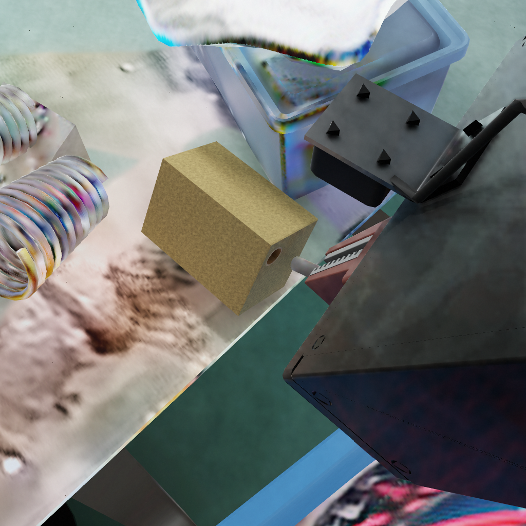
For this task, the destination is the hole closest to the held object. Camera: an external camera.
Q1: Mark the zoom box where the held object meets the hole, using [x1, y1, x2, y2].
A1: [230, 210, 330, 310]
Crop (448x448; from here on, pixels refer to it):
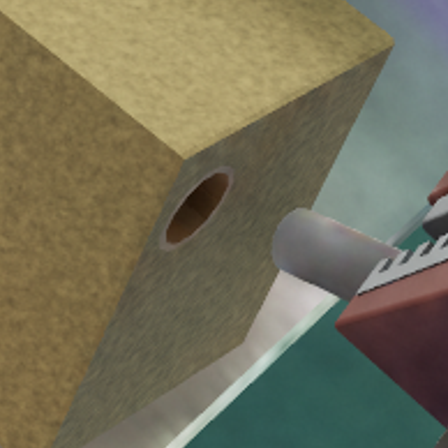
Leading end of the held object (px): [280, 233]
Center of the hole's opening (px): [197, 208]
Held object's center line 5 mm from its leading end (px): [325, 253]
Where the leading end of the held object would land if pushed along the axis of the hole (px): [234, 196]
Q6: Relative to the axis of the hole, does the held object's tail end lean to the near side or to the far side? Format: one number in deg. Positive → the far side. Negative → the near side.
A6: -9.6
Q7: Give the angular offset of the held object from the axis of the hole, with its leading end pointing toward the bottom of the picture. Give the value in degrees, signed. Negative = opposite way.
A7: 13.4
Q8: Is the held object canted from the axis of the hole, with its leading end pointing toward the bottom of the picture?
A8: Yes
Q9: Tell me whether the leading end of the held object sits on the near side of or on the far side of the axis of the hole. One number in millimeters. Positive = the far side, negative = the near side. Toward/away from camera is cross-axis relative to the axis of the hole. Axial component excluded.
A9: 6.7
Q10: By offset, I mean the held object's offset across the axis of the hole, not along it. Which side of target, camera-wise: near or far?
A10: Far.
